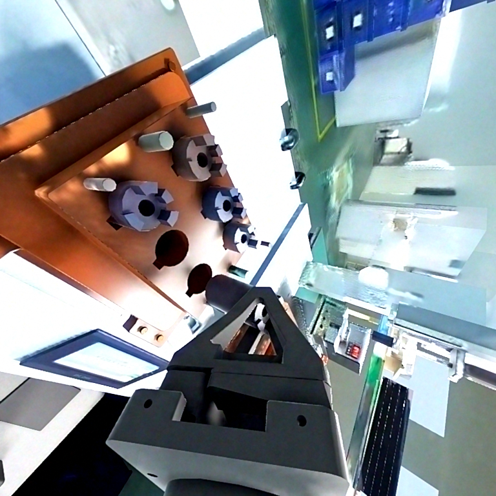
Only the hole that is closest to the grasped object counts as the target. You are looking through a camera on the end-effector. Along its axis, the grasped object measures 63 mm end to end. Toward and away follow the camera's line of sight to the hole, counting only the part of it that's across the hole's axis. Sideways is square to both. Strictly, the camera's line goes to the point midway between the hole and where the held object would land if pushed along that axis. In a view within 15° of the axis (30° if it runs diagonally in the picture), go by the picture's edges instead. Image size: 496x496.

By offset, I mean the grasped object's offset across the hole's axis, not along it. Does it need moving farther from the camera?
No.
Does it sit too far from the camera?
Yes.
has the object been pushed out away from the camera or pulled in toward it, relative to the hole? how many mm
pushed out away from the camera, 7.1 mm
